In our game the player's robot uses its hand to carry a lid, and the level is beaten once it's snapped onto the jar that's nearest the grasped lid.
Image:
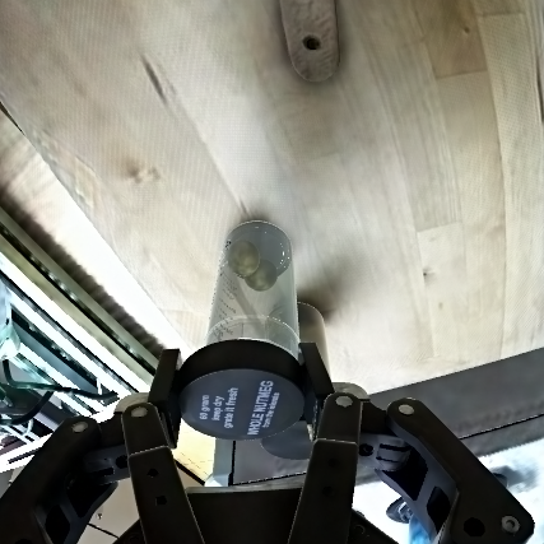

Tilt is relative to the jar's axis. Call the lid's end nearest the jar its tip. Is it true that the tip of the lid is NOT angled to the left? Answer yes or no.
no
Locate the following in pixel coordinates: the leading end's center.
[241, 381]
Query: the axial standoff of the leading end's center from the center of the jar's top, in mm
16.4
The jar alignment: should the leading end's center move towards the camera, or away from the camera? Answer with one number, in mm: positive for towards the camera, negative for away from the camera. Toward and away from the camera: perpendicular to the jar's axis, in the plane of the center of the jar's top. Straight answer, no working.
-13.2
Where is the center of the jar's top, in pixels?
[251, 371]
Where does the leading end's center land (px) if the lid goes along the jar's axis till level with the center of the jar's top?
[242, 351]
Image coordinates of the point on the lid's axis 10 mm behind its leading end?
[241, 402]
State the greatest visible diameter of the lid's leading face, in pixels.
125
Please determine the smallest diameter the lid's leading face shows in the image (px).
77
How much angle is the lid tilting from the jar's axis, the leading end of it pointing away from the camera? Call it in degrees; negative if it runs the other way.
-1
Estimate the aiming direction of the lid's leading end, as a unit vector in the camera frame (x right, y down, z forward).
[-0.03, -0.76, 0.65]
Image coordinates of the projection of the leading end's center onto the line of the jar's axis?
[250, 401]
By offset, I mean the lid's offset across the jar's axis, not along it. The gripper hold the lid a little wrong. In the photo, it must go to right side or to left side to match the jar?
Right side
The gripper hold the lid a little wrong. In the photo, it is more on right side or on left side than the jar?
Left side
